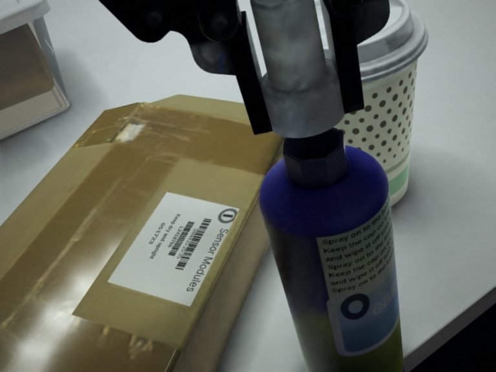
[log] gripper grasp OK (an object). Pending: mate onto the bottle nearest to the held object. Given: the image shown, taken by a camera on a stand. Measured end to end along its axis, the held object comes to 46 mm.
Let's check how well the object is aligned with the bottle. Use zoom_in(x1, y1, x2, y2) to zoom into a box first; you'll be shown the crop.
zoom_in(150, 0, 410, 260)
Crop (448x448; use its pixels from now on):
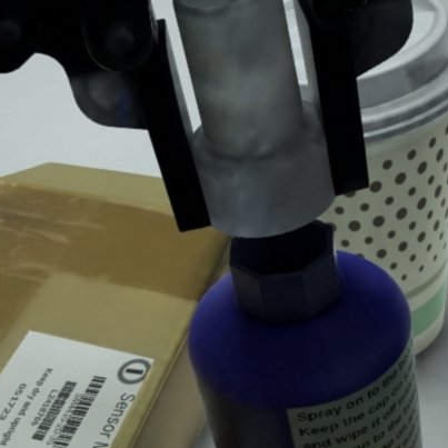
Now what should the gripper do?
Move the object 3 mm to the near side. Then slide it straight on.
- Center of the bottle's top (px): (280, 245)
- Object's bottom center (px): (269, 195)
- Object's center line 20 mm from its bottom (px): (251, 111)
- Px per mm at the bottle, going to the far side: 2.8
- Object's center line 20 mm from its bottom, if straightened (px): (252, 110)
